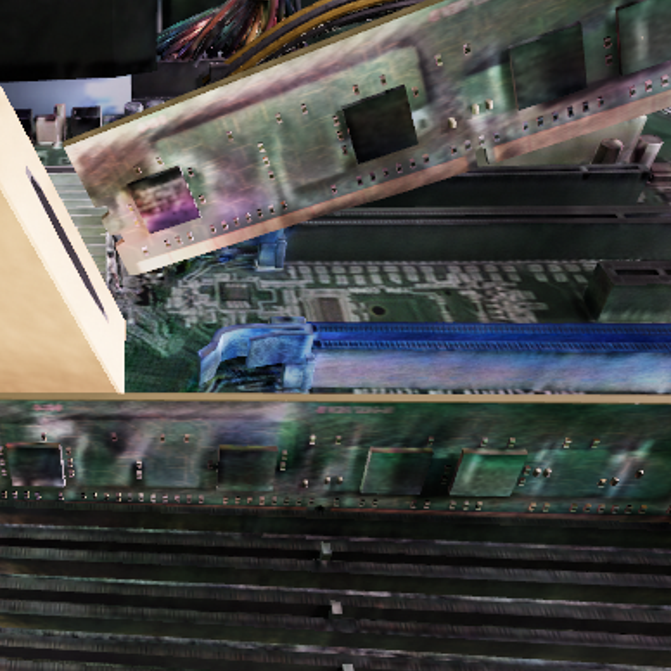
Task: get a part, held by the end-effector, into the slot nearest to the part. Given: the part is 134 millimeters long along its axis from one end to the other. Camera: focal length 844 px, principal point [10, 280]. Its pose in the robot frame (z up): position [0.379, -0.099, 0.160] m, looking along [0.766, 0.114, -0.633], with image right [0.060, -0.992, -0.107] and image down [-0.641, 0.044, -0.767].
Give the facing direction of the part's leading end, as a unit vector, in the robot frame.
[0.02, 0.94, -0.35]
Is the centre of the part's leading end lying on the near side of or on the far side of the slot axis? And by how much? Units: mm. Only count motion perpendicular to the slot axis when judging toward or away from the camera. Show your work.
Leading end at [98, 212], slot at [69, 249]
Gap along the axis ≈ 4.8 mm
Pushed straight in, it lands at [73, 220]
Its miss has a component of 12.0 px to the far side
Scale that way ≈ 1.57 px/mm
Offset = 12.0 / 1.57 = 7.6 mm
Final answer: far side, 7.6 mm
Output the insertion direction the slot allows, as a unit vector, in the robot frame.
[0.04, 0.94, -0.34]
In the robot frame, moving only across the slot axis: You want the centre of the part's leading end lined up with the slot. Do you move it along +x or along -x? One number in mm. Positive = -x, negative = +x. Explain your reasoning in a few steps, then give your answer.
Move toward the bottom of the picture ≈ 4.6 mm, along [-0.57, -0.26, -0.78]
Move to the far side ≈ -7.6 mm, along [0.82, -0.23, -0.52]
x: 4.6 × -0.57 + -7.6 × 0.82 = -8.9 mm
Final answer: +8.9
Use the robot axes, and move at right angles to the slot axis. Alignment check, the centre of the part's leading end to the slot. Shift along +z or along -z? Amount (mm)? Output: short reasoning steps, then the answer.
Move toward the bottom of the picture ≈ 4.6 mm, along [-0.57, -0.26, -0.78]
Move to the far side ≈ -7.6 mm, along [0.82, -0.23, -0.52]
z: 4.6 × -0.78 + -7.6 × -0.52 = 0.4 mm
Final answer: +z, 0.4 mm
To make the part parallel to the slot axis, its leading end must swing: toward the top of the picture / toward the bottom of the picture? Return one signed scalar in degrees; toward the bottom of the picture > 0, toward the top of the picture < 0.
-1
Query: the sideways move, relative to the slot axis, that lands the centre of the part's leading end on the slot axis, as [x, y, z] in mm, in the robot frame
[-8.9, 0.6, 0.4]
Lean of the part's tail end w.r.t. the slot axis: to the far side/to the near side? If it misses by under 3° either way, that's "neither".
neither
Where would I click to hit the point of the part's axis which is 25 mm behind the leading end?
[236, 164]
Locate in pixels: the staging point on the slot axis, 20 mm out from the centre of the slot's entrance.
[182, 214]
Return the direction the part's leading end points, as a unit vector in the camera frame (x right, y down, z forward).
[-0.89, 0.30, 0.34]
